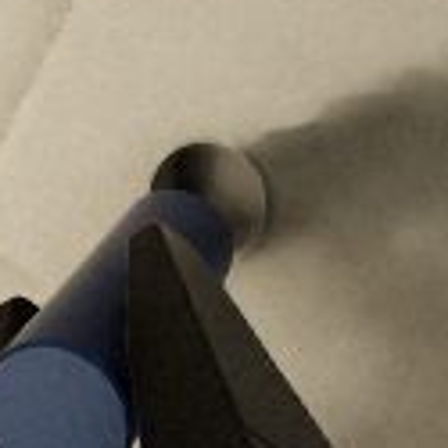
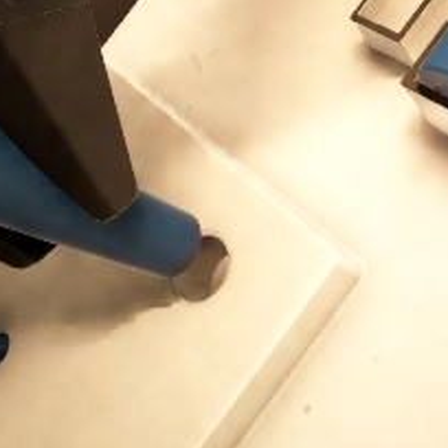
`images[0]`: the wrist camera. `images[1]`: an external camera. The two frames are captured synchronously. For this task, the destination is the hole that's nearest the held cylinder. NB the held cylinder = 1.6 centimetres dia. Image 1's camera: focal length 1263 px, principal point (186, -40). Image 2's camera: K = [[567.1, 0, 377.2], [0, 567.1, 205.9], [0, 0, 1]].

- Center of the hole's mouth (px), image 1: (207, 200)
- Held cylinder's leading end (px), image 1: (175, 245)
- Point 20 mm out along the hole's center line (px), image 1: (174, 247)
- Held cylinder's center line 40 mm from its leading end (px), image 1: (81, 378)
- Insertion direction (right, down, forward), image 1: [0.23, -0.12, 0.97]
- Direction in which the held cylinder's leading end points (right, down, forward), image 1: [0.24, -0.13, 0.96]
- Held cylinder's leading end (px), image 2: (174, 244)
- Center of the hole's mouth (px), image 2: (200, 268)
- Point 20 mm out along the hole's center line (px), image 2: (137, 245)
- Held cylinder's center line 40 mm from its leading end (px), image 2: (6, 177)
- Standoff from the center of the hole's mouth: 11.8 mm
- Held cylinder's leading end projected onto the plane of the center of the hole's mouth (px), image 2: (209, 258)
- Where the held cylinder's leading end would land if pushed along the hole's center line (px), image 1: (195, 218)

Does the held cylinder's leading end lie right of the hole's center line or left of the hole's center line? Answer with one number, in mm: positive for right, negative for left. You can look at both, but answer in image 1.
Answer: -1.8

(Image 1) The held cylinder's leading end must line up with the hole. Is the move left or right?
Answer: Right

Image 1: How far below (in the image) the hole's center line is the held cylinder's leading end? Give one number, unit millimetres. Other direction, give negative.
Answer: 2.8

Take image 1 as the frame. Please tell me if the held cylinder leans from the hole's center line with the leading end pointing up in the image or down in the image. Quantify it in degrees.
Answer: Up, 1°

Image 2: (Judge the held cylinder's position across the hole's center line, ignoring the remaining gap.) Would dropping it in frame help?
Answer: Yes
